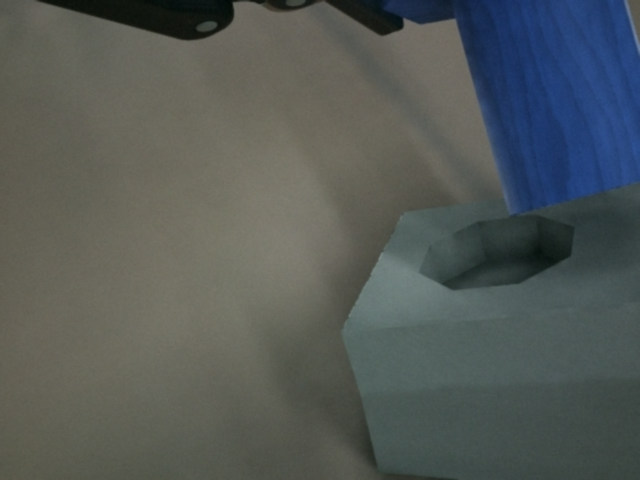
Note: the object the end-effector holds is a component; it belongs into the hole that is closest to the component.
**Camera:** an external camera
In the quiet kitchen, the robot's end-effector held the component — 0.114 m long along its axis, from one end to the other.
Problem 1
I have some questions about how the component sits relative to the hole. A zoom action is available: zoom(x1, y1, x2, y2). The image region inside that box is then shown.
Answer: zoom(250, 0, 640, 390)
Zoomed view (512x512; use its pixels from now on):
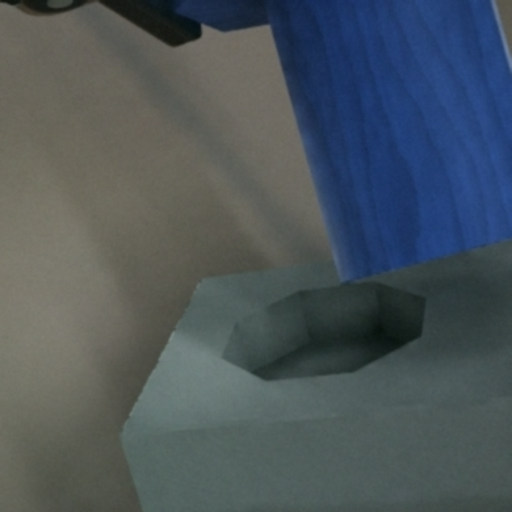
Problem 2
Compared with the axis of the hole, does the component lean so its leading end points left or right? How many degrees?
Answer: right, 4°
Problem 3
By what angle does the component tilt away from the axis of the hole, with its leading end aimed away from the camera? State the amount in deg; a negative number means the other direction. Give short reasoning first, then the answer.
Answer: If it were straight, the component would be seen about 67° from end-on
It's seen about 90° from end-on
Its rear end leans 90 - 67 = 23° farther from the camera, so its leading end points closer to the camera
Answer: -23
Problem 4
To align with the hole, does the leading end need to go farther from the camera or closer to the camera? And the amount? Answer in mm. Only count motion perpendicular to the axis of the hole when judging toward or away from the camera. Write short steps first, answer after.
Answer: Leading end at (448, 255), hole at (323, 328)
Gap along the axis ≈ 9.9 mm
Pushed straight in, it lands at (458, 308)
Its miss has a component of 5.4 px closer to the camera
Scale that way ≈ 2.51 px/mm
Offset = 5.4 / 2.51 = 2.2 mm
Answer: farther, 2.2 mm
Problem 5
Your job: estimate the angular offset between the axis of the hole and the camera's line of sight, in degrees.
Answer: 64°
